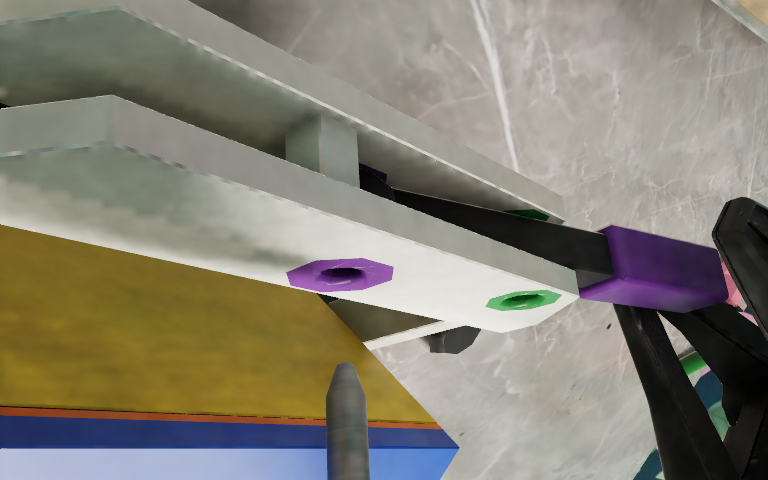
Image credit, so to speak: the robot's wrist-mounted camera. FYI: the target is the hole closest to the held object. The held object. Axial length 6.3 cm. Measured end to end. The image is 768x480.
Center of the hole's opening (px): [340, 276]
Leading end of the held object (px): [344, 363]
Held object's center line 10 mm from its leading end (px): [347, 431]
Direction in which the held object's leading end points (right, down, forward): [-0.06, -0.91, 0.40]
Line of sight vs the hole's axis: 72.1 deg
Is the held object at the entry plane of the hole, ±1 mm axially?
No
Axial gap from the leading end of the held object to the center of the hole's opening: 15 mm
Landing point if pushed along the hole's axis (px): [340, 270]
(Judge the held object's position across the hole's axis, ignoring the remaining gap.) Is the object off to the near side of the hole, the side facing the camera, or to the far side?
near
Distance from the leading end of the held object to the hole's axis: 3 mm
